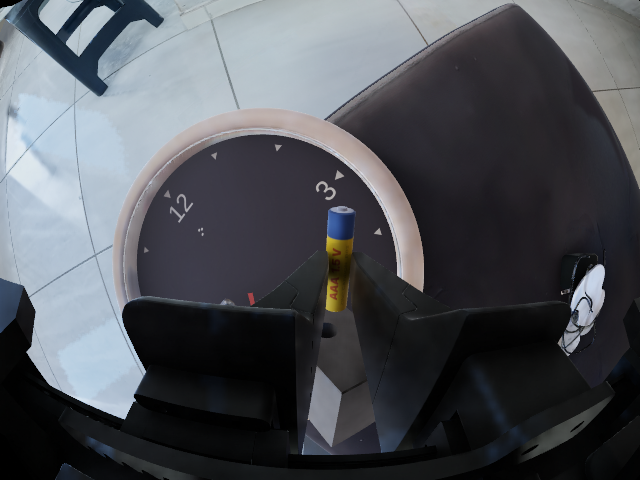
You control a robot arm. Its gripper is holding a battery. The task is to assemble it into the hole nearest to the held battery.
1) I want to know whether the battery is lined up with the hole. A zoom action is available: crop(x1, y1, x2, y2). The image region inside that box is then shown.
crop(250, 190, 400, 340)
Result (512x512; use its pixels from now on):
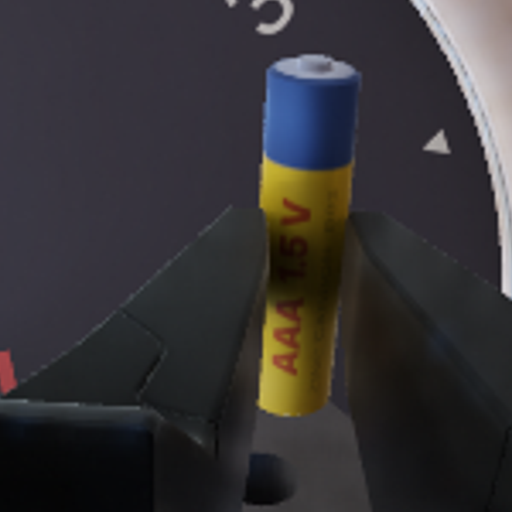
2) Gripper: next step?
Move the battery 2.9 mm to the left and 3.4 mm nearer to the camera. Then push it straight in.
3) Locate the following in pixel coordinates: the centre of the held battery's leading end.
(289, 396)
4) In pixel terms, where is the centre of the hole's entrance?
(259, 478)
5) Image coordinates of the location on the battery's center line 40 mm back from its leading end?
(312, 96)
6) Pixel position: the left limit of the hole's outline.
(217, 474)
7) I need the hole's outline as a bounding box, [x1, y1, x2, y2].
[217, 452, 300, 505]
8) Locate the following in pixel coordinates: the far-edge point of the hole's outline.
(261, 452)
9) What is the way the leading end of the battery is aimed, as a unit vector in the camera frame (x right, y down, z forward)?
[-0.04, 0.93, 0.37]
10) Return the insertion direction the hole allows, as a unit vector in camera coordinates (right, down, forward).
[-0.05, 0.93, 0.36]
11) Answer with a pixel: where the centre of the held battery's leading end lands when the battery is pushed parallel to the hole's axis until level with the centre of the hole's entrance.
(282, 464)
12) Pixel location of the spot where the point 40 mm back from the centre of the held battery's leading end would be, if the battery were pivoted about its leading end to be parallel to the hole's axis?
(315, 95)
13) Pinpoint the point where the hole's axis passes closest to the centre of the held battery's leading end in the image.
(264, 409)
